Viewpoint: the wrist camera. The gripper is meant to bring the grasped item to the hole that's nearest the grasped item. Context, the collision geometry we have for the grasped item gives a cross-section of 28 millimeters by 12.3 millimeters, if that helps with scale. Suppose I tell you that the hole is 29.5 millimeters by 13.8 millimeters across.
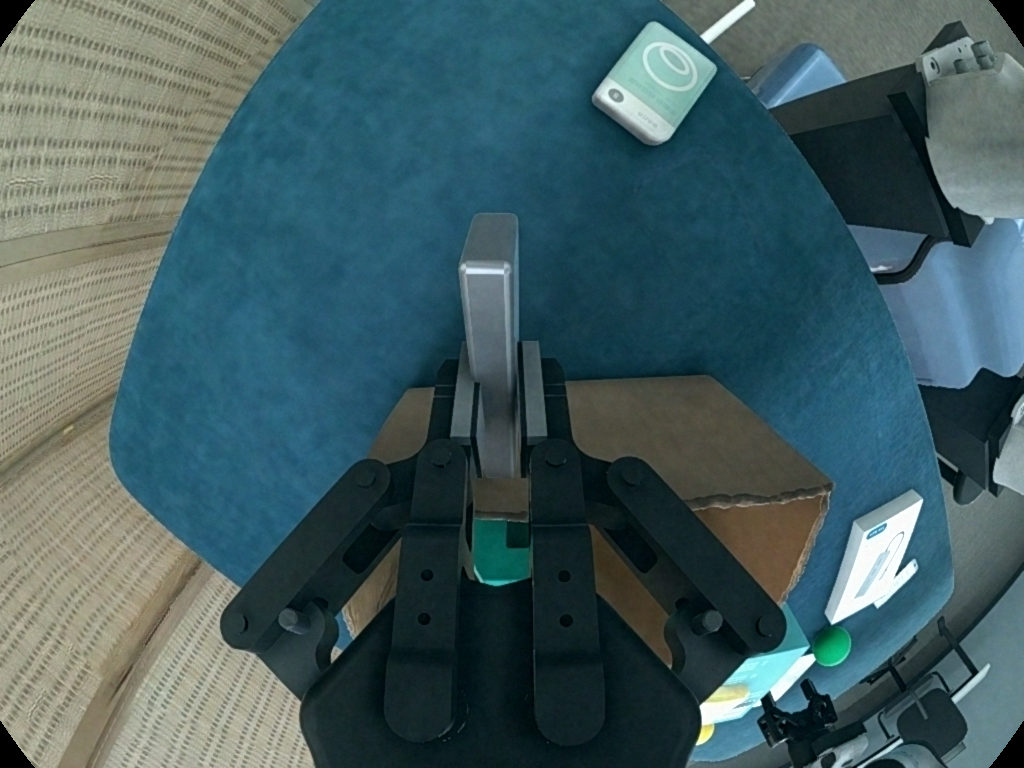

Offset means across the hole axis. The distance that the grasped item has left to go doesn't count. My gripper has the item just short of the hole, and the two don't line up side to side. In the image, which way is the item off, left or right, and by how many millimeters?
Left, 5 mm
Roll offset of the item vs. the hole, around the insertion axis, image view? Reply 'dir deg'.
cw 3
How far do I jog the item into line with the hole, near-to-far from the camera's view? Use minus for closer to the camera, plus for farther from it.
+2 mm
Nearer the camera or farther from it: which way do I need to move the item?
Farther from it.
